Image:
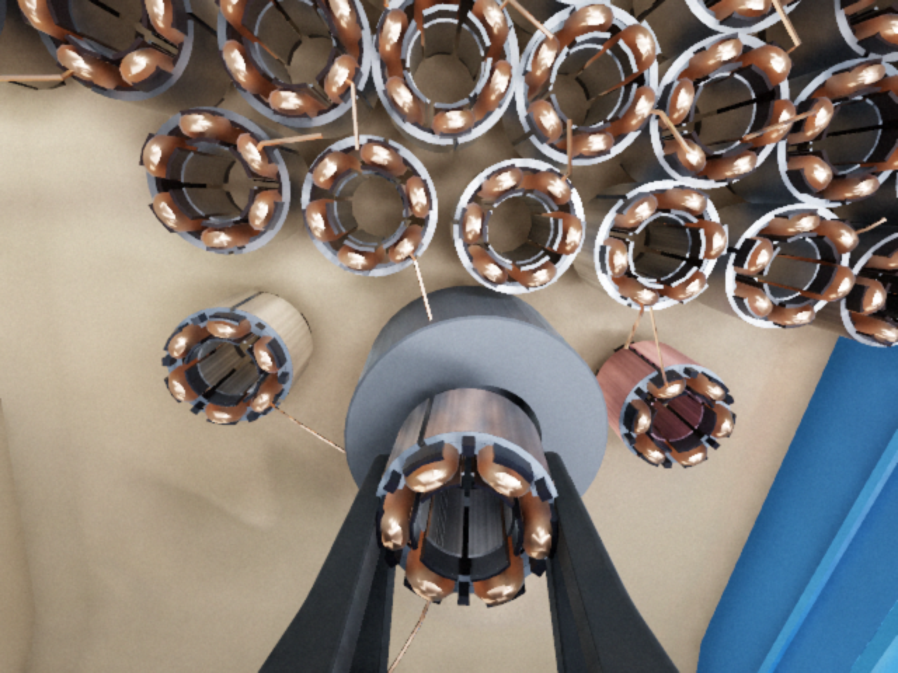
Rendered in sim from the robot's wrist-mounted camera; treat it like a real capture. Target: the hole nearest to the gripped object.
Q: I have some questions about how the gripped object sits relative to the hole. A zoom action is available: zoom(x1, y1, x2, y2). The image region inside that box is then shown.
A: zoom(230, 273, 630, 673)
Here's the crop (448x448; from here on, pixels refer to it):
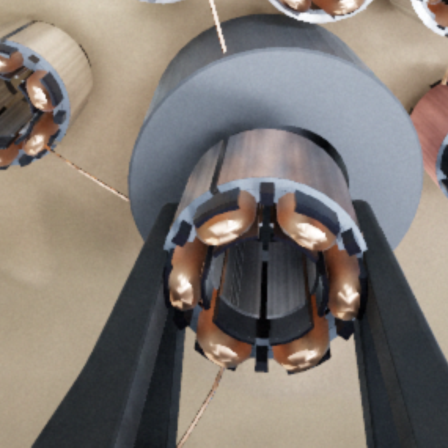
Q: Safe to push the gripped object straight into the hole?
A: Not yet. Swing the gripped object's back end 5° right and 5° away from the camera, pivoting on its leading end. Move the gripped object 2.8 mm right and 7.0 mm away from the camera. Then push it straight in.
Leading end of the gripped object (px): (267, 195)
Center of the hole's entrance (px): (277, 191)
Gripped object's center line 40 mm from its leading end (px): (263, 322)
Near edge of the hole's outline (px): (266, 126)
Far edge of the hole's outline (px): (287, 250)
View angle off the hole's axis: 33°
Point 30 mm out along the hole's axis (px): (292, 271)
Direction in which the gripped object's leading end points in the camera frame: [0.06, -0.24, 0.97]
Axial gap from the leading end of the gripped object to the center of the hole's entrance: 12.1 mm
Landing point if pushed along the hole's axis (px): (263, 169)
